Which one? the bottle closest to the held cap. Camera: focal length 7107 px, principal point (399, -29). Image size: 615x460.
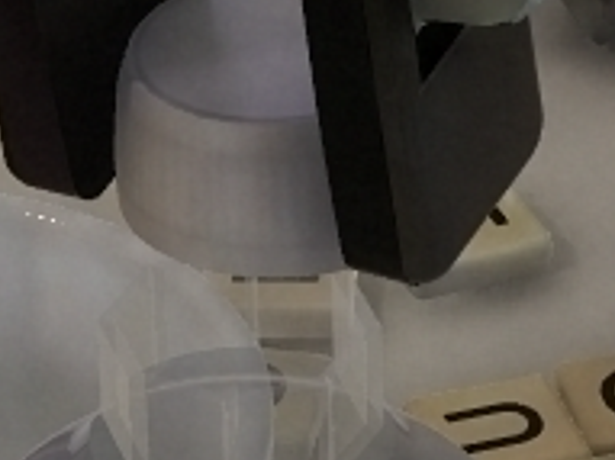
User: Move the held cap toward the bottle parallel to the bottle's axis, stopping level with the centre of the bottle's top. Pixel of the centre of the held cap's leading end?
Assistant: (294, 279)
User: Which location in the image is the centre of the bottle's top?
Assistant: (238, 322)
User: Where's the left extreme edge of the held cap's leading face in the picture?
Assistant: (117, 194)
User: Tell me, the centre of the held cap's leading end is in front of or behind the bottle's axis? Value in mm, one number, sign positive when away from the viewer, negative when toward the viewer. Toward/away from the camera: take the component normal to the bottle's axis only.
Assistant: 6
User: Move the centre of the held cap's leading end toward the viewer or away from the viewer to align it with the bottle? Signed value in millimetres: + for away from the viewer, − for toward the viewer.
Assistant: -6
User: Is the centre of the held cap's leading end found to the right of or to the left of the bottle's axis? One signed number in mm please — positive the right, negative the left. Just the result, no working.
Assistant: 5
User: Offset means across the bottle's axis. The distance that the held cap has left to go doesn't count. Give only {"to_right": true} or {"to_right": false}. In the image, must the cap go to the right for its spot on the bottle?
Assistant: {"to_right": false}
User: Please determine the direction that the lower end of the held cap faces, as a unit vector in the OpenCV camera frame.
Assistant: [0.06, 0.86, 0.50]
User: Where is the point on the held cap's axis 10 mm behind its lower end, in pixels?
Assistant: (284, 76)
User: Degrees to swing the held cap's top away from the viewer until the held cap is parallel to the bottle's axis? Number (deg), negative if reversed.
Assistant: -2
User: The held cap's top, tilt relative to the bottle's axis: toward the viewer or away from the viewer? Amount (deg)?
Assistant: 2 deg away
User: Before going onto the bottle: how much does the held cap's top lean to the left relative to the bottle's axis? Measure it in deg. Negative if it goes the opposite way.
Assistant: 3
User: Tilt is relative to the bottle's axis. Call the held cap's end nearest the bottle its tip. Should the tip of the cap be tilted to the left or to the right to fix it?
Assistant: The tip should be tilted to the left.
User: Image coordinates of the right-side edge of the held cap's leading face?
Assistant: (467, 171)
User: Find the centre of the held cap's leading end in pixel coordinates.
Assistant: (292, 183)
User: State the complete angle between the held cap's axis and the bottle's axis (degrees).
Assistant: 3
